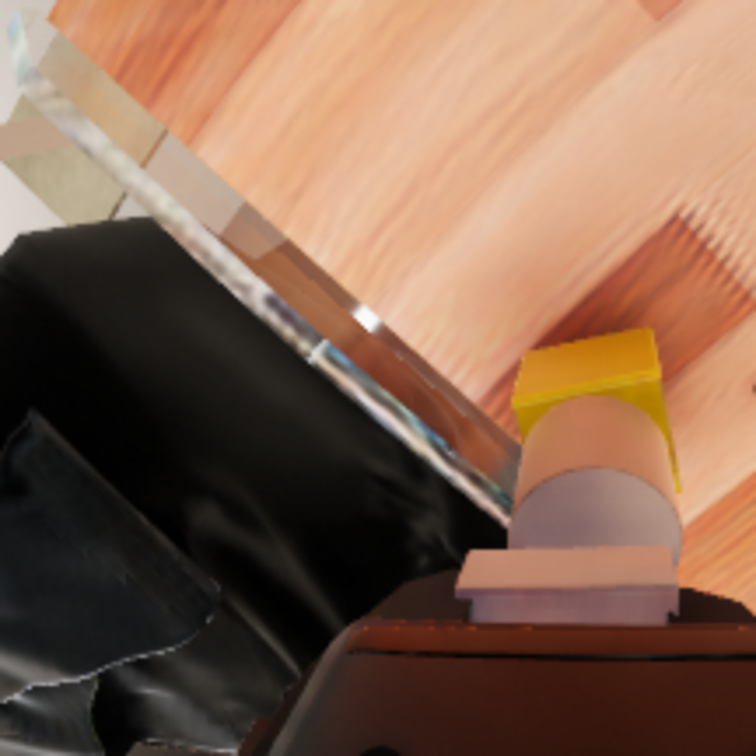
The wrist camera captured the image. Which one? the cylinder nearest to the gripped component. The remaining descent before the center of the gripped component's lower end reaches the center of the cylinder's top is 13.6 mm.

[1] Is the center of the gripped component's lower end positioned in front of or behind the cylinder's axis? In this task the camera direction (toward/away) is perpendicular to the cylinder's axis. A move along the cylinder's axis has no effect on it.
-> behind
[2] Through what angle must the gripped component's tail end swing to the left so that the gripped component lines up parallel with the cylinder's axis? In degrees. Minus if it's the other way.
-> 0
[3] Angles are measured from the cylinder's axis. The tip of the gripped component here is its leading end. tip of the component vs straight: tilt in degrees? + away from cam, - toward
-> +13°
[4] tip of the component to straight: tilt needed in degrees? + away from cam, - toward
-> -13°
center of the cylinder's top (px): x=595, y=545
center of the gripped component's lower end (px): x=571, y=634
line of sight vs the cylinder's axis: 33°
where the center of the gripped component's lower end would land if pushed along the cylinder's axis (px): x=573, y=583
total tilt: 13°
